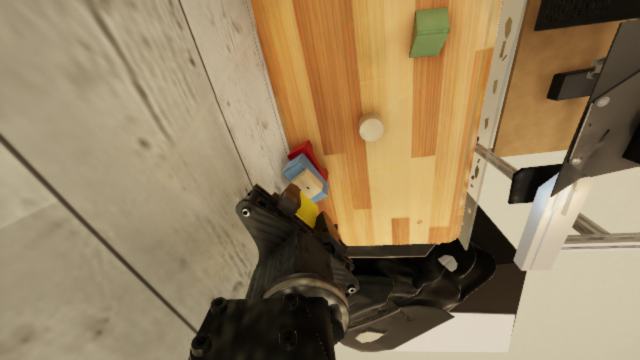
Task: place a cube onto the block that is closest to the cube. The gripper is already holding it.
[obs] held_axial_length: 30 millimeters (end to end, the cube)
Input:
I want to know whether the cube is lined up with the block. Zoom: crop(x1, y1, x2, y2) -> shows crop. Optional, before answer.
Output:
crop(240, 150, 340, 250)
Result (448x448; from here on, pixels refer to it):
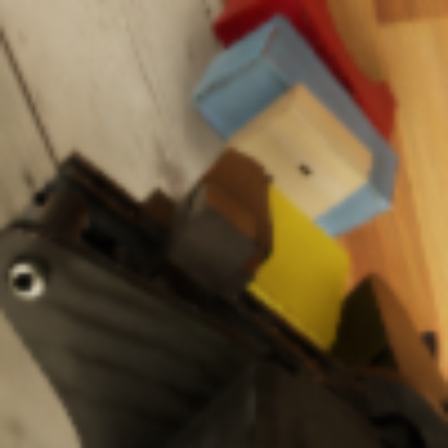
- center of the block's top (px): (290, 174)
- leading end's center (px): (264, 247)
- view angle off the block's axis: 36°
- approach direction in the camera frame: [0.13, -0.52, 0.85]
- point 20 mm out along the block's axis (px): (274, 219)
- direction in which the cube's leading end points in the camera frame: [0.15, -0.51, 0.85]
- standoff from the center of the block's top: 39.6 mm
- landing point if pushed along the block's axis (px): (297, 153)

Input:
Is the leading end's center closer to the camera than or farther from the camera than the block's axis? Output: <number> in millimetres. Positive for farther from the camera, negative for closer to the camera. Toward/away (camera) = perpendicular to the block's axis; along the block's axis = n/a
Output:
-7.2

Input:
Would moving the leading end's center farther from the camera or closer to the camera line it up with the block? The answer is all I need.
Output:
farther

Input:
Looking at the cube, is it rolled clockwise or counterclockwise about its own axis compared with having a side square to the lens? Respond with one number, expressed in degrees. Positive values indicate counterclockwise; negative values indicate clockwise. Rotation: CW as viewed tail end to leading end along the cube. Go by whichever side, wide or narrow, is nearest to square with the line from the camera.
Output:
-27

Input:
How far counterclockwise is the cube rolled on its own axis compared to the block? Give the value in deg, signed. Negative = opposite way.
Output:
1

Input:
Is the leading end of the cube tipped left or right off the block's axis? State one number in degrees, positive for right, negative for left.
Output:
1
